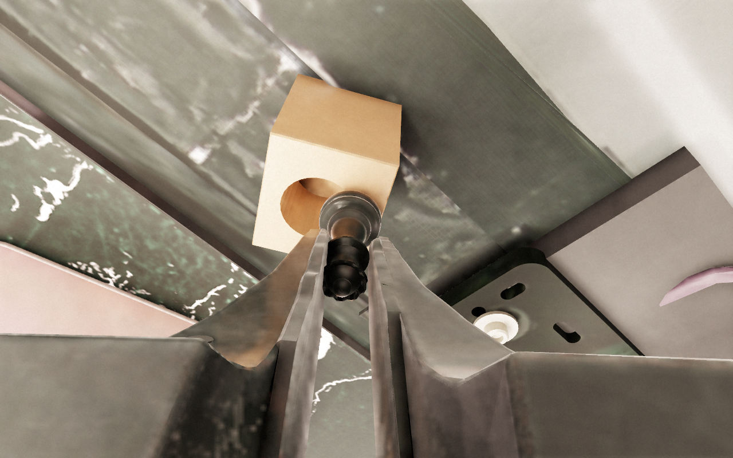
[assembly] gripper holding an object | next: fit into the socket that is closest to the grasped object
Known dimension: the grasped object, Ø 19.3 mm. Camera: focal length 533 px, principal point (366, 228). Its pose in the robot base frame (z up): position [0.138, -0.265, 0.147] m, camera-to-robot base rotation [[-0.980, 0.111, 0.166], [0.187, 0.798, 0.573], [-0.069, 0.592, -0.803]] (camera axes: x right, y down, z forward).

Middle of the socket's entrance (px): (316, 209)
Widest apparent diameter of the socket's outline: 74 px
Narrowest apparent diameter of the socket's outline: 60 px
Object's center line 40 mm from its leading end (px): (342, 288)
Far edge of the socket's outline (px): (311, 238)
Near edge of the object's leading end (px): (356, 190)
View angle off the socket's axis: 35°
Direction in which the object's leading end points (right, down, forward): [0.03, -0.46, 0.89]
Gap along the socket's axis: 2.7 mm
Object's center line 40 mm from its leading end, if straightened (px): (335, 309)
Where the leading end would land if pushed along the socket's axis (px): (351, 213)
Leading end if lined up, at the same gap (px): (315, 214)
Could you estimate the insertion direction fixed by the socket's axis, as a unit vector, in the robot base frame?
[0.00, 0.00, -1.00]
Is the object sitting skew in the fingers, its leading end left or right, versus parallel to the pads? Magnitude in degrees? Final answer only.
Right, 2°
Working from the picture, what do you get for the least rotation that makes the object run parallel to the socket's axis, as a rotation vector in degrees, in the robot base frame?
[-9, 4, 0]
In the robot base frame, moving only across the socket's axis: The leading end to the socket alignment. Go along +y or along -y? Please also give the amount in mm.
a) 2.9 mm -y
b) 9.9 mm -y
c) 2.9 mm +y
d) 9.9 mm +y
a
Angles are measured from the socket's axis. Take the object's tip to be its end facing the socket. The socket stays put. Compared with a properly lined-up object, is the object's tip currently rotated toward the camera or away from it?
The tip is rotated 10° away from the camera.
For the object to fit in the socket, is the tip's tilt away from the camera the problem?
Yes
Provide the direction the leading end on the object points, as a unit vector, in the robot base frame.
[0.07, 0.15, -0.99]
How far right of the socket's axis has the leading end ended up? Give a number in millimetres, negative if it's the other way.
10.9
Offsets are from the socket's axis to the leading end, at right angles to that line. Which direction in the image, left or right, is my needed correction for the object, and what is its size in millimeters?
Left, 10.9 mm
